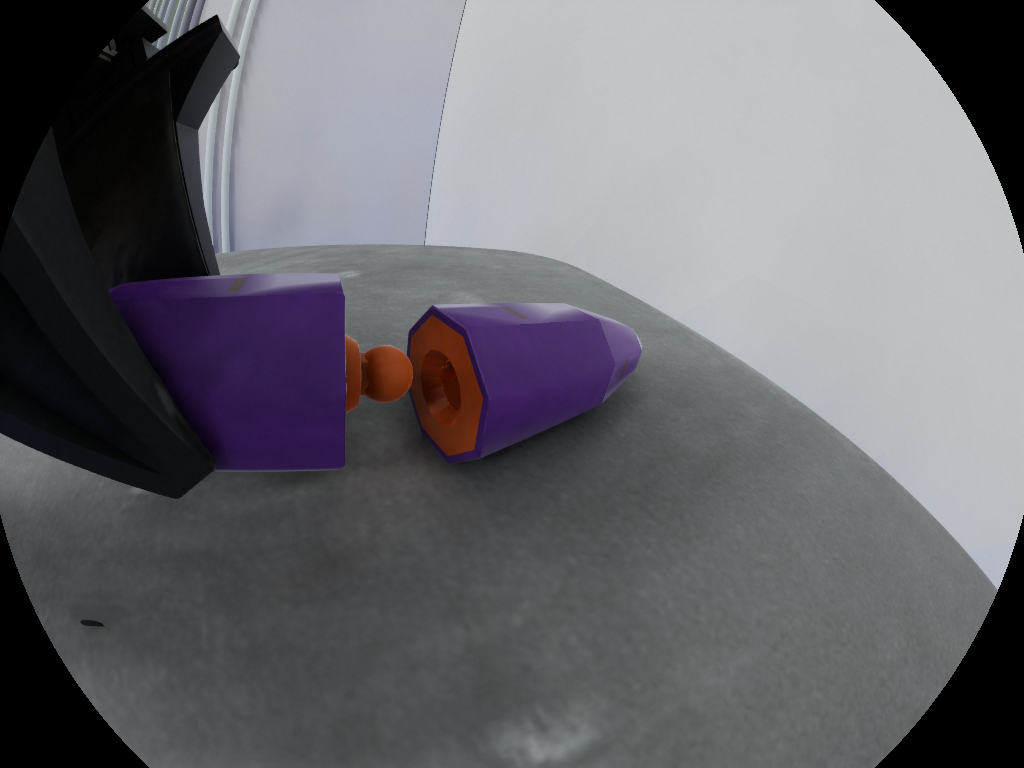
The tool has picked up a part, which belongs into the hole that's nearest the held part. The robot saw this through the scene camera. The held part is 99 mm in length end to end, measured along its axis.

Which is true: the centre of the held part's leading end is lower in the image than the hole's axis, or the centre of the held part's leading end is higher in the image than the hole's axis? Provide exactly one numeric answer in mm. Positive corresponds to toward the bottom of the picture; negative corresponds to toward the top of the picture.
-4.2
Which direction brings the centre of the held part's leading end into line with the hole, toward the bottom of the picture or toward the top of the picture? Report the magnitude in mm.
down, 4.2 mm
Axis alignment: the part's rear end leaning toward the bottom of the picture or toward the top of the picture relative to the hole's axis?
up
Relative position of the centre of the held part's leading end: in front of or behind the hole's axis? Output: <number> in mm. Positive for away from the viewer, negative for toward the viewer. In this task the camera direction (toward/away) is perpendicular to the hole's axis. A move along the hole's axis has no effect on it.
-6.0
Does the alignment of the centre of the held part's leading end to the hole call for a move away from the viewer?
yes
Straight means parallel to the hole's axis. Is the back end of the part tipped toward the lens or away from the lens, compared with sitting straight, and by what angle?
Away from the lens, 7°
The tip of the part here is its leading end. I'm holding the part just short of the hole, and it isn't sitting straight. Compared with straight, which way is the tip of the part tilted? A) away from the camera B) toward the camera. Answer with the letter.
B
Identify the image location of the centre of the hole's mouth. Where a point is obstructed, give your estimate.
(439, 388)
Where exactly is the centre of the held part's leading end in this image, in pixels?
(411, 373)
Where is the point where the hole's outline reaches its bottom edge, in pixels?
(448, 424)
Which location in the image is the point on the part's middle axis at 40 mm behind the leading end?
(205, 376)
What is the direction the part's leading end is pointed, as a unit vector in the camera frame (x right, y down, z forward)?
[0.84, -0.02, 0.54]
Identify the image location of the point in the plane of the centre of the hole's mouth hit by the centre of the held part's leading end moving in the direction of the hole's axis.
(448, 366)
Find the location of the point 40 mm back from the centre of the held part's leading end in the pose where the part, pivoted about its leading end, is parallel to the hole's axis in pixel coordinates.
(204, 420)
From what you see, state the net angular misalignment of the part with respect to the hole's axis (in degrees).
13°
